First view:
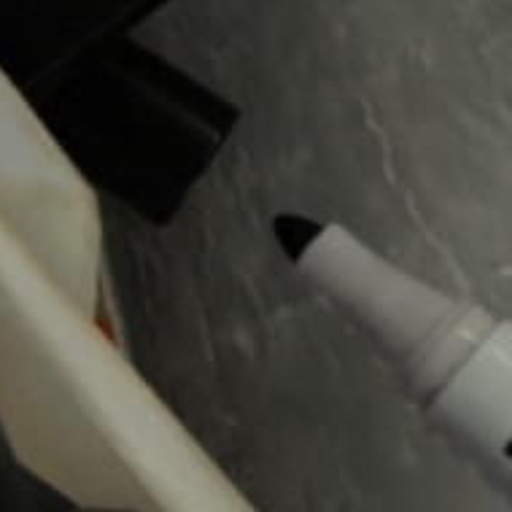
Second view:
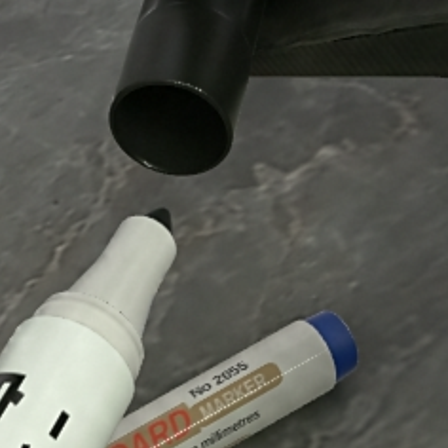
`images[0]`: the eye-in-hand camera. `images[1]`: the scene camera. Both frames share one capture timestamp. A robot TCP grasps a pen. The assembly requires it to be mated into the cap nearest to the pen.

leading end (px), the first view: x=275, y=217
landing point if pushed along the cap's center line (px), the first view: x=204, y=170
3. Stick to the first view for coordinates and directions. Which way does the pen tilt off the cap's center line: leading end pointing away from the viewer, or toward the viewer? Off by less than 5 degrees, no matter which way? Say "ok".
away
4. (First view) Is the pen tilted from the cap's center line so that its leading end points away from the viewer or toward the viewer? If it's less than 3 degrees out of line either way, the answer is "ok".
away
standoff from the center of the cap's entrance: 8.3 mm
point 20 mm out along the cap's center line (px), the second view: x=127, y=284
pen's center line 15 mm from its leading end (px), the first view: x=392, y=314
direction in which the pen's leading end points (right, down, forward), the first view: [-0.77, -0.63, 0.11]
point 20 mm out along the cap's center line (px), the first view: x=375, y=287
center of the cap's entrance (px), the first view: x=201, y=172
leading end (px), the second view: x=165, y=211
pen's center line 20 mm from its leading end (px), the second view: x=89, y=340
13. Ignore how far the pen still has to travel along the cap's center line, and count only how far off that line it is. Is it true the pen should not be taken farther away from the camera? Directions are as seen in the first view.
Yes
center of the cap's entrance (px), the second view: x=169, y=131
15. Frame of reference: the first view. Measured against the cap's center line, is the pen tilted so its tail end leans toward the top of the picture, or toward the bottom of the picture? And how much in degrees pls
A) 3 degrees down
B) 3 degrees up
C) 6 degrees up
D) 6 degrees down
D
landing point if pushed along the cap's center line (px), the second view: x=182, y=150
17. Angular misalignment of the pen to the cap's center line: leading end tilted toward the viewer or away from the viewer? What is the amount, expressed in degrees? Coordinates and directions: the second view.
7 degrees away
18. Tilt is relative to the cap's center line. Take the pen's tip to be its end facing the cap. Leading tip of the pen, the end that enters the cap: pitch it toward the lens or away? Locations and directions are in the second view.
Toward the lens
